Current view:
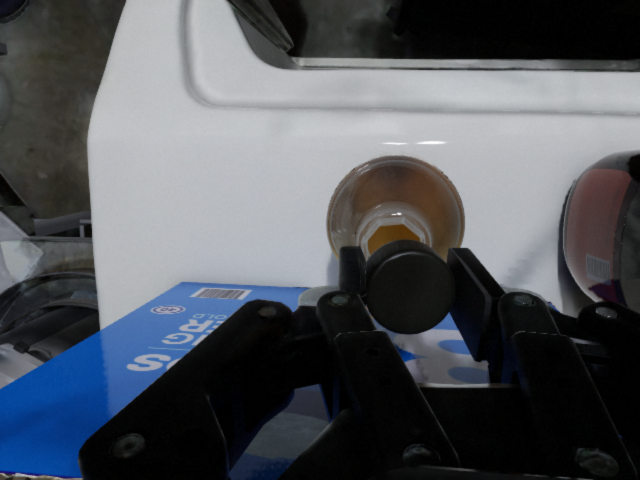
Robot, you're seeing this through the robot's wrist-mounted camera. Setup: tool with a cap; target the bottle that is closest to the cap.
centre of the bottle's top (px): [394, 252]
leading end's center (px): [403, 281]
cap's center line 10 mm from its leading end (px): [409, 290]
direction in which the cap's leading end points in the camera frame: [-0.01, -0.21, 0.98]
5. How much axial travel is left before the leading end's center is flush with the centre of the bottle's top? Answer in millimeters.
Can't tell exactly from nearly end-on: about 0 to 18 mm. A look from the side would help.
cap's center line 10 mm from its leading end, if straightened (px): [404, 289]
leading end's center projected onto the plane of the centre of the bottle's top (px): [403, 274]
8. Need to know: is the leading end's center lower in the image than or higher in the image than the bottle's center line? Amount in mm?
8.0 mm lower
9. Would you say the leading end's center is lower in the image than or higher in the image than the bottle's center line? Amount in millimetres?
8.0 mm lower
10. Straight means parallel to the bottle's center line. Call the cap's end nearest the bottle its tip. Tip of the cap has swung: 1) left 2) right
1
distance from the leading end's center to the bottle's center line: 8.8 mm
